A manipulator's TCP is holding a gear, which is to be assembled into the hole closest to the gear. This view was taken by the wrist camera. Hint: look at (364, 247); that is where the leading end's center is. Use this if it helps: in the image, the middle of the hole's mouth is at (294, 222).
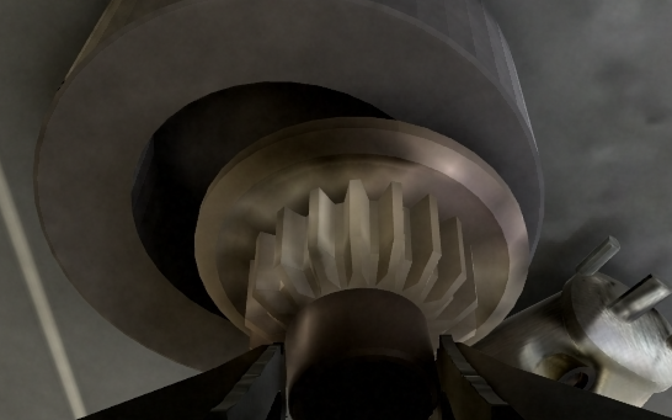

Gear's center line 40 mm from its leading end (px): (362, 382)
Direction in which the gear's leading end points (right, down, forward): [-0.04, -0.63, 0.77]
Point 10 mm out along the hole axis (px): (291, 247)
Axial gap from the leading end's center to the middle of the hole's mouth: 15.0 mm
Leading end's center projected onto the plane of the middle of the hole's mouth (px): (365, 209)

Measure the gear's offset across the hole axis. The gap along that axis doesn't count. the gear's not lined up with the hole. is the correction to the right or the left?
to the left

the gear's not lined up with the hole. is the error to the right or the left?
to the right

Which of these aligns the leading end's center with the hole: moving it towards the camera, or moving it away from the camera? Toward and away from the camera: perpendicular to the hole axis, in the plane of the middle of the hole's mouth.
Away

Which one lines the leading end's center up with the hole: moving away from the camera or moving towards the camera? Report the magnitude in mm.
Away, 5.8 mm

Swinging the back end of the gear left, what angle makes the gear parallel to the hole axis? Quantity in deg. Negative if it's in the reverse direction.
0.3

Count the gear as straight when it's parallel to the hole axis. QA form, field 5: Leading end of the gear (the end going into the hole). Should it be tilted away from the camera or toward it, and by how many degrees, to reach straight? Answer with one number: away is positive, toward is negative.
3.5°

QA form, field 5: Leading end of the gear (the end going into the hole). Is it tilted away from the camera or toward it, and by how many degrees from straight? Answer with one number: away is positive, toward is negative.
-3.5°
